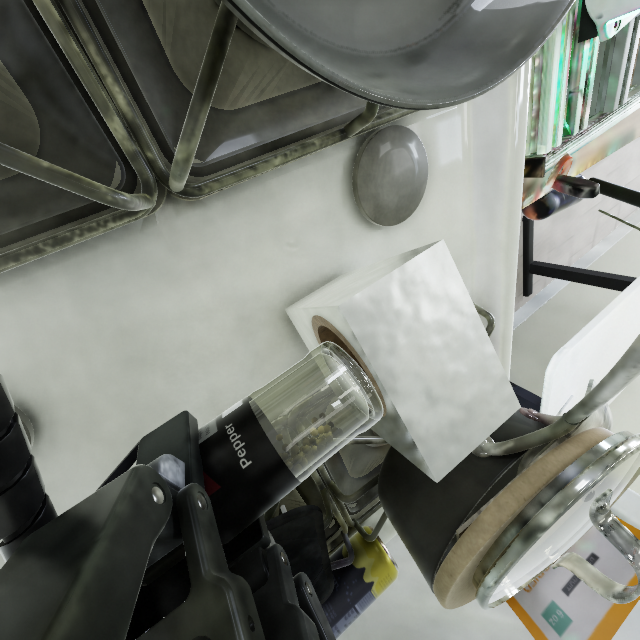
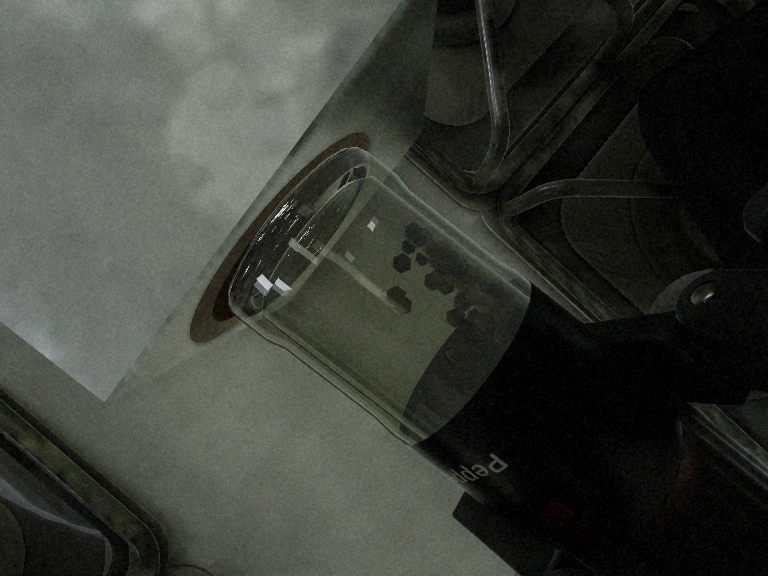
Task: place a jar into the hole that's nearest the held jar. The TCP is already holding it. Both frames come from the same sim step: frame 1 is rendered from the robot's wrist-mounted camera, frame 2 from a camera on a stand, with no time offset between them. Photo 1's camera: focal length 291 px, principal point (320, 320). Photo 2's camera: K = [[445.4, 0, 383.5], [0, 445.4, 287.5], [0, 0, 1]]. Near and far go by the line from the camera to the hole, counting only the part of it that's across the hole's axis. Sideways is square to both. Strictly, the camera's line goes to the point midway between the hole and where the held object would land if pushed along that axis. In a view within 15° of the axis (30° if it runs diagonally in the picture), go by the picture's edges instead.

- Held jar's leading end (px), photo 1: (354, 376)
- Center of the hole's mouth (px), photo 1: (345, 365)
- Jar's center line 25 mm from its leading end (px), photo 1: (311, 408)
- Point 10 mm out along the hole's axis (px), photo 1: (328, 377)
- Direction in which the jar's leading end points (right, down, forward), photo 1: [0.81, -0.54, 0.24]
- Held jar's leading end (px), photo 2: (292, 226)
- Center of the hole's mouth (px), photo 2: (288, 241)
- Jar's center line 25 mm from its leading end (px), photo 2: (387, 299)
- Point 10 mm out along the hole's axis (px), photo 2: (323, 268)
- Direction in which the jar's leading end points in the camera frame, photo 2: [-0.79, -0.61, -0.02]
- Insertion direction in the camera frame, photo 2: [-0.78, -0.63, -0.03]
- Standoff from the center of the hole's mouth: 0.4 mm
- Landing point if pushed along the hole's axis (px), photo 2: (291, 225)
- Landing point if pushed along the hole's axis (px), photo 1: (355, 375)
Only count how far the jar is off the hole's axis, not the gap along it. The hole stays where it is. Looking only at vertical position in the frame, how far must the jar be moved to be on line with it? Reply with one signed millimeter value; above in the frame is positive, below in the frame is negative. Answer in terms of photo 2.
-3.1 mm
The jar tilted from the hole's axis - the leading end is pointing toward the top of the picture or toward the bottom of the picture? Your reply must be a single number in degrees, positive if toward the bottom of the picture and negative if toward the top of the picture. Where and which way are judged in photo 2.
1
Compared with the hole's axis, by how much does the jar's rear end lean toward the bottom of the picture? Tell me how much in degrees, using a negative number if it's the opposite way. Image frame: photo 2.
-1
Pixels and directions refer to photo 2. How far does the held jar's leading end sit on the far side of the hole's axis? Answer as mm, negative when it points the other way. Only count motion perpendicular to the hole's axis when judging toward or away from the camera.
-7.9
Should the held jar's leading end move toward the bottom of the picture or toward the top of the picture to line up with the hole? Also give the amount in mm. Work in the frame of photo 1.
6.7 mm up
